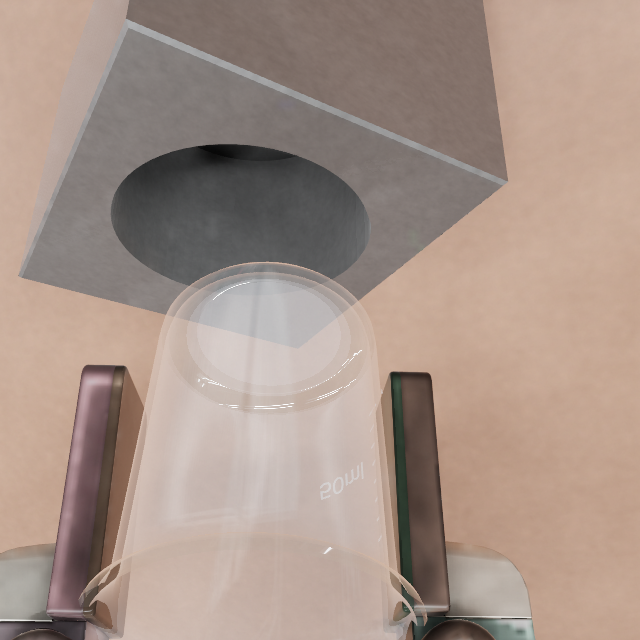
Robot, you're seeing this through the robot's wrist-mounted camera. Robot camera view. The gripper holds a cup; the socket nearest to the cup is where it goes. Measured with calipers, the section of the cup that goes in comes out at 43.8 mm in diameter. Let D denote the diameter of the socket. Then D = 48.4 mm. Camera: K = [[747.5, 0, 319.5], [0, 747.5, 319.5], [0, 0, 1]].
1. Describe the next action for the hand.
Tilt the cup's back end 19° further from the camera, pivoting on its leading end. Shift the cup 6.5 mm to the left and 20.5 mm nearer to the camera. Then slide it straight in.

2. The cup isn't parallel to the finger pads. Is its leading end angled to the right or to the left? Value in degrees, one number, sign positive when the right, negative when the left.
1
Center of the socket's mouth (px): (242, 231)
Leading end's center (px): (269, 335)
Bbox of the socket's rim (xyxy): [110, 144, 371, 295]
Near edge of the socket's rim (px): (244, 144)
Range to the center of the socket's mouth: 14.3 cm
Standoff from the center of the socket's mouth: 11.4 mm
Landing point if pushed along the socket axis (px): (271, 288)
